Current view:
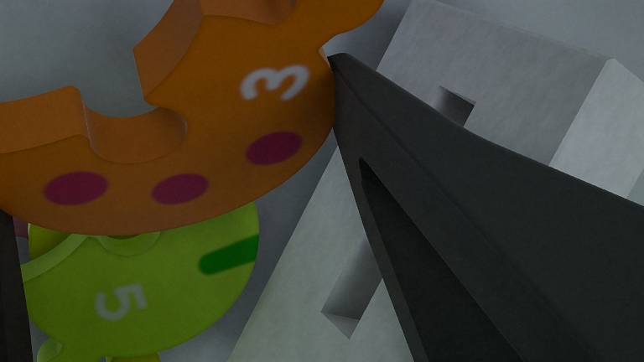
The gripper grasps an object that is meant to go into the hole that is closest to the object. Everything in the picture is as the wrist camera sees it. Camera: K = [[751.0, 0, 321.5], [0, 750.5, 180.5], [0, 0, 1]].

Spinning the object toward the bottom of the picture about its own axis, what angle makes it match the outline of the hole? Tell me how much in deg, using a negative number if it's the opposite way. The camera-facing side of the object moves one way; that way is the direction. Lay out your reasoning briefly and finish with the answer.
Across its leading end, its midline runs from (234, 191) to (310, 139)
Matched to the hole, that would run from (246, 210) to (296, 121)
So it's rolled about 32° toward the bottom of the picture
So: -32
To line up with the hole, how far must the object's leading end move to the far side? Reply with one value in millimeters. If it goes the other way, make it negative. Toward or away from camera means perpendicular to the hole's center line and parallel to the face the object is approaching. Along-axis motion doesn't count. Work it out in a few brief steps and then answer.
Leading end at (271, 166), hole at (394, 212)
Gap along the axis ≈ 31.3 mm
Pushed straight in, it lands at (395, 211)
Its miss has a component of 0.4 px to the near side
Scale that way ≈ 3.85 px/mm
Offset = 0.4 / 3.85 = 0.1 mm
So: 0.1
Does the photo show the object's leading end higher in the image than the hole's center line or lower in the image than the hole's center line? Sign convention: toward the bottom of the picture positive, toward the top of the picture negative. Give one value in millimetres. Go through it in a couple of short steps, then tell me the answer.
Leading end at (271, 166), hole at (394, 212)
Gap along the axis ≈ 31.3 mm
Pushed straight in, it lands at (395, 211)
Its miss has a component of 0.5 px toward the top of the picture
Scale that way ≈ 5.24 px/mm
Offset = 0.5 / 5.24 = 0.1 mm
So: -0.1
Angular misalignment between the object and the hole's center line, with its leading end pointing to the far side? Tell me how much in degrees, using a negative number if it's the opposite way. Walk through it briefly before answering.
If it were straight, the object would be seen about 53° from end-on
It's seen about 42° from end-on
Its tail end leans 53 - 42 = 11° to the near side, so its leading end points to the far side
So: 11
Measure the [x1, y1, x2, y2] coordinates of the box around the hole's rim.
[320, 85, 476, 339]
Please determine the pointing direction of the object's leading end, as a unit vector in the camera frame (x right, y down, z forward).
[0.57, 0.24, 0.79]
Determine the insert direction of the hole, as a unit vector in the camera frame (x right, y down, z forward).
[0.71, 0.26, 0.65]
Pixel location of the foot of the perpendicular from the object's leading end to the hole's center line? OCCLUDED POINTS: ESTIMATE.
(270, 166)
